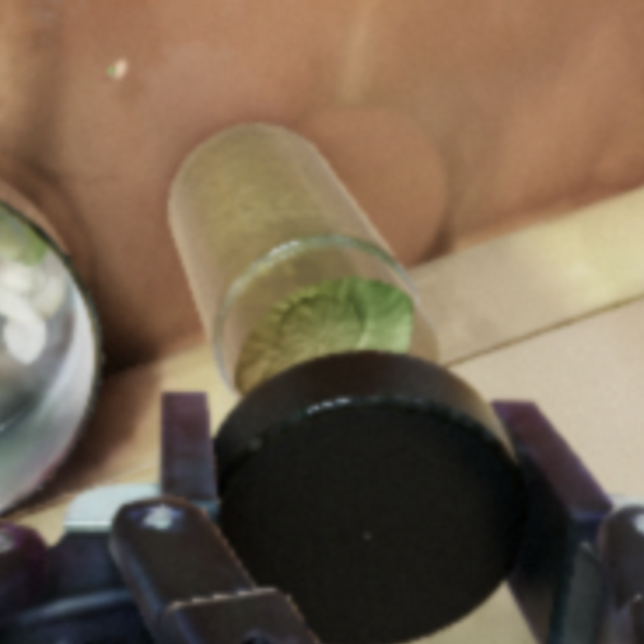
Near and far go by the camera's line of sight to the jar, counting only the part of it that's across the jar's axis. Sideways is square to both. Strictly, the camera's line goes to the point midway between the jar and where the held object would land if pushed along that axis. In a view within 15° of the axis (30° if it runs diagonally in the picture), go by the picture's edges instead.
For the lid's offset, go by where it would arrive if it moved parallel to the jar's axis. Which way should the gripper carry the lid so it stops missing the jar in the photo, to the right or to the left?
It should carry it to the right.
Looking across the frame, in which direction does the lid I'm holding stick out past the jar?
To the left.
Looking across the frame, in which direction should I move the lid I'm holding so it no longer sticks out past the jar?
To the right.
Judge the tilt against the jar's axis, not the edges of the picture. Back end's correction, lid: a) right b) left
a
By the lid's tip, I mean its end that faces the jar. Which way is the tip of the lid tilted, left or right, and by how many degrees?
Right, 7 degrees
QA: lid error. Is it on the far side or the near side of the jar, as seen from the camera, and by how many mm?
Near side, 13 mm
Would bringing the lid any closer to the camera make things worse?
Yes
